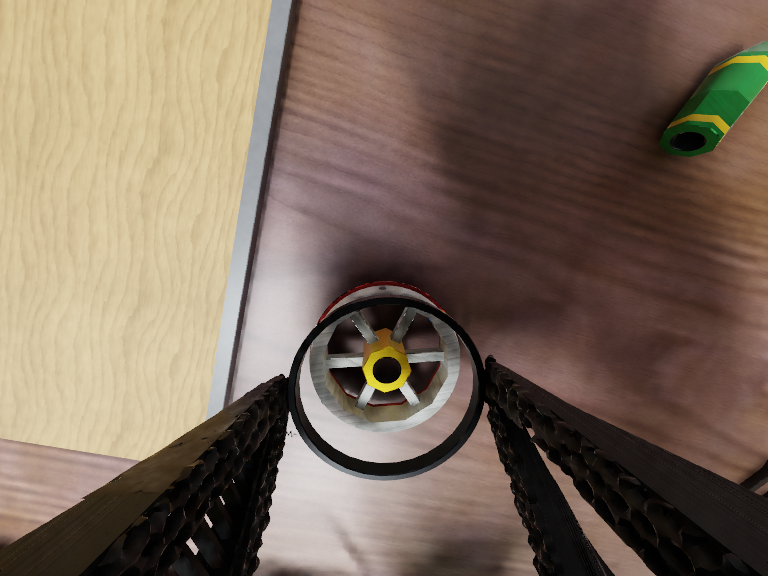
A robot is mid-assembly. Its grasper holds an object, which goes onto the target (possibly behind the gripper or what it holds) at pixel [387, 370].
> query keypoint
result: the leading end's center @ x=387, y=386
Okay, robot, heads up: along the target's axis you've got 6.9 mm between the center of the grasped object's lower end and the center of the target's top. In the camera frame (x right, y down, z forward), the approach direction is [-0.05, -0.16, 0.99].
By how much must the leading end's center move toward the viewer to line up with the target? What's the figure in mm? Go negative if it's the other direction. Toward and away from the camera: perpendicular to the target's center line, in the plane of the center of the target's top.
2.6

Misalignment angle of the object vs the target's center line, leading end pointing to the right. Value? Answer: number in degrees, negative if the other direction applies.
1

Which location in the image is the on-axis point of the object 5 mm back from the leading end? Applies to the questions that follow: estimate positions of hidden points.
x=388, y=393

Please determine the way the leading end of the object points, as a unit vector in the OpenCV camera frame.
[-0.04, -0.16, 0.99]

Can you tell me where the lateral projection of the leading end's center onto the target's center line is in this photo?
x=388, y=379

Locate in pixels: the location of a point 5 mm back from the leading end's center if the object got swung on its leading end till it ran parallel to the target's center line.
x=388, y=393

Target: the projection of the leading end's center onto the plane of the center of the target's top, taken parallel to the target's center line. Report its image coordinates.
x=386, y=376
